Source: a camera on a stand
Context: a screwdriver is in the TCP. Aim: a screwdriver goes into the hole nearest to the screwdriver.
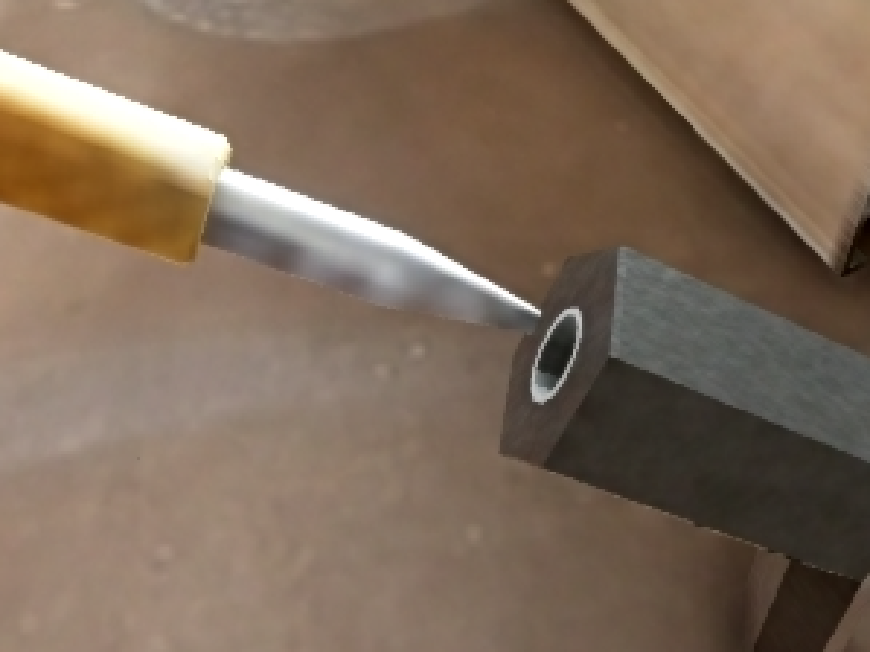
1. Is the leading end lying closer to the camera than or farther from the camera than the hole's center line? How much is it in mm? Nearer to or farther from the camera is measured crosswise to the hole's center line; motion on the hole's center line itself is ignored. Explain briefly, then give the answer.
Leading end at (535, 322), hole at (555, 354)
Gap along the axis ≈ 2.3 mm
Pushed straight in, it lands at (560, 332)
Its miss has a component of 4.2 px farther from the camera
Scale that way ≈ 4.42 px/mm
Offset = 4.2 / 4.42 = 1.0 mm
So: 1.0 mm farther

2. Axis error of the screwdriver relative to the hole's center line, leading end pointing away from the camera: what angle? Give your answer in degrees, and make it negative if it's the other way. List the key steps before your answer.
If it were straight, the screwdriver would be seen about 71° from end-on
It's seen about 75° from end-on
Its rear end leans 75 - 71 = 4° farther from the camera, so its leading end points closer to the camera
So: -4

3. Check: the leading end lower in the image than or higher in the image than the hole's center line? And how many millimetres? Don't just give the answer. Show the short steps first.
Leading end at (535, 322), hole at (555, 354)
Gap along the axis ≈ 2.3 mm
Pushed straight in, it lands at (560, 332)
Its miss has a component of 22.4 px up in the image
Scale that way ≈ 12.68 px/mm
Offset = 22.4 / 12.68 = 1.8 mm
So: 1.8 mm higher

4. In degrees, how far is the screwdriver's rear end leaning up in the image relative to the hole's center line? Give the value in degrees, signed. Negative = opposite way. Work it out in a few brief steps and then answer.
Leading end at (535, 322)
30 mm back along its center line: (151, 182)
If it were straight, that would be at (154, 165)
The difference has a component of 17.5 px down in the image
At about 14.35 px/mm, that's 17.5 / 14.35 = 1.2 mm
Its rear end leans asin(1.2 / 30) = 2° that way, so its leading end points up in the image
So: -2
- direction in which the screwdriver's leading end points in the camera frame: [0.91, 0.31, 0.27]
